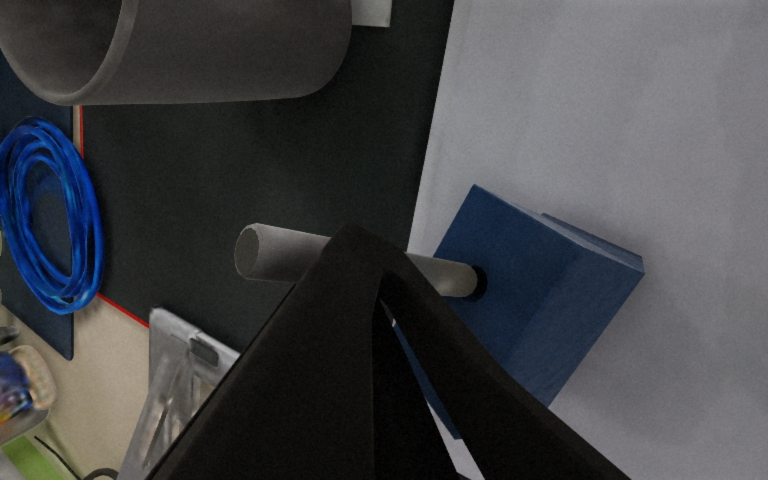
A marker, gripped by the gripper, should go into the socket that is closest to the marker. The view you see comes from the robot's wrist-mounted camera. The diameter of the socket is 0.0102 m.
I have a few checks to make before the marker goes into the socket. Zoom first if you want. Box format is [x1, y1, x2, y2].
[380, 220, 500, 340]
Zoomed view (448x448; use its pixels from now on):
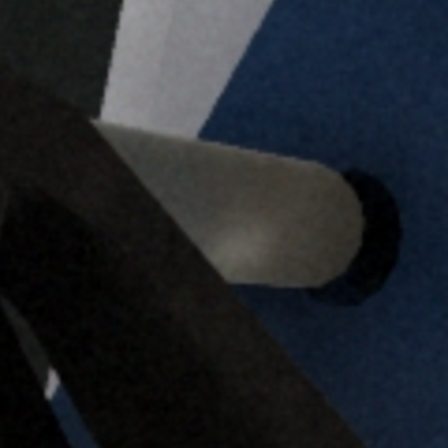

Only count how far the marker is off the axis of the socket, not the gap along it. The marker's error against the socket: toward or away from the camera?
Away

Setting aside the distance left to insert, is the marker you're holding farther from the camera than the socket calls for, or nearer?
Farther

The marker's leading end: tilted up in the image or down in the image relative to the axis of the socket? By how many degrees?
Up, 3 degrees

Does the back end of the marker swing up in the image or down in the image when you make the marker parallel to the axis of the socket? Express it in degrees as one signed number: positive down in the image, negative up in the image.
-3

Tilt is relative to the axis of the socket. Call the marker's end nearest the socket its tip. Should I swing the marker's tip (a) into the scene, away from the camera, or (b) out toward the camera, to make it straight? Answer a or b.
b
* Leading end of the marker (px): [313, 225]
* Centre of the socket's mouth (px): [344, 238]
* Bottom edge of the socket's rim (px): [328, 307]
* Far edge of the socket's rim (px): [291, 225]
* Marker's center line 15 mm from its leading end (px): [192, 209]
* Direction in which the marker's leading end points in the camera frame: [0.67, 0.14, 0.73]

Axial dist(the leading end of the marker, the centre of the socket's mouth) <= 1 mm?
Yes
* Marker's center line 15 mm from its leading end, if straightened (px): [168, 191]
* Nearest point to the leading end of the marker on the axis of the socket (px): [336, 236]
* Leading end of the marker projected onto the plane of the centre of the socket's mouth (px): [320, 227]
